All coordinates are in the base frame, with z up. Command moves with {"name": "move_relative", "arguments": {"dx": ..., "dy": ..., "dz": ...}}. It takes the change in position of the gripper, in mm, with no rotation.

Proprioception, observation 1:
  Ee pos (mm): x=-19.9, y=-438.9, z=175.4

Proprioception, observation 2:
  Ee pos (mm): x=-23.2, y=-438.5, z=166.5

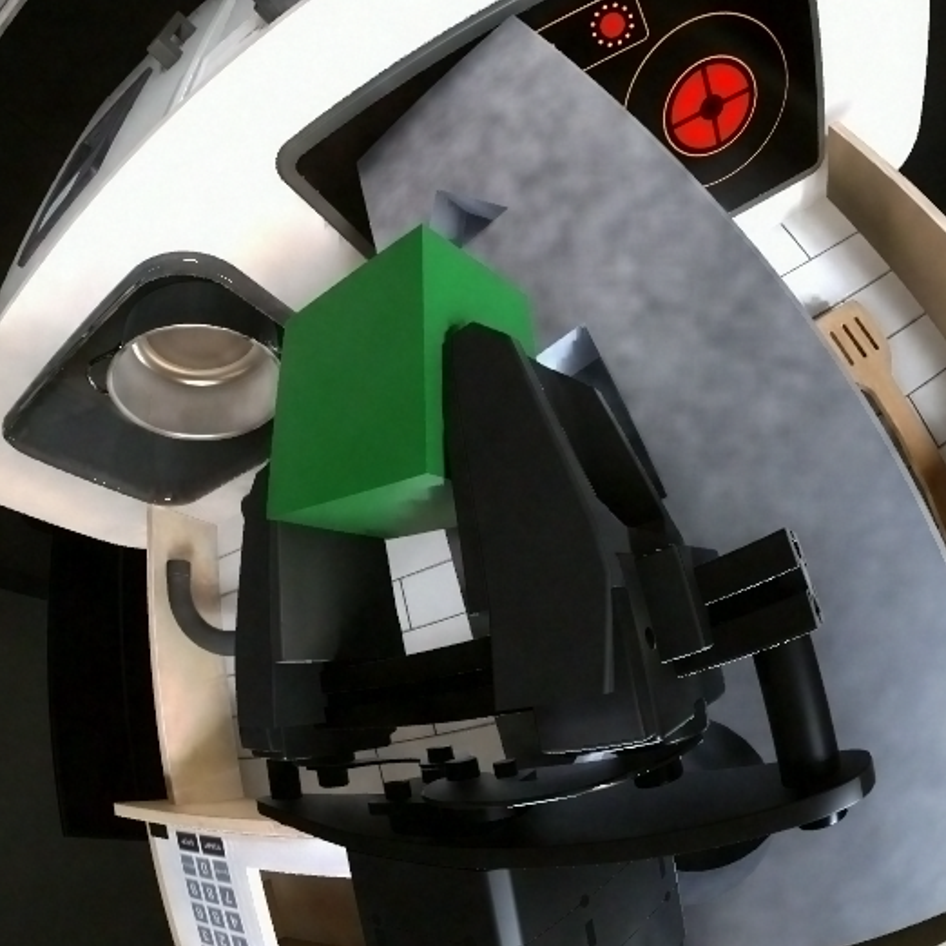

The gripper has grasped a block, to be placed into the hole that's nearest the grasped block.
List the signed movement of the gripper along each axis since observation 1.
x=-3.3, y=0.4, z=-8.9
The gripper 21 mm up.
{"name": "move_relative", "arguments": {"dx": 0.0, "dy": 0.0, "dz": 21.0}}
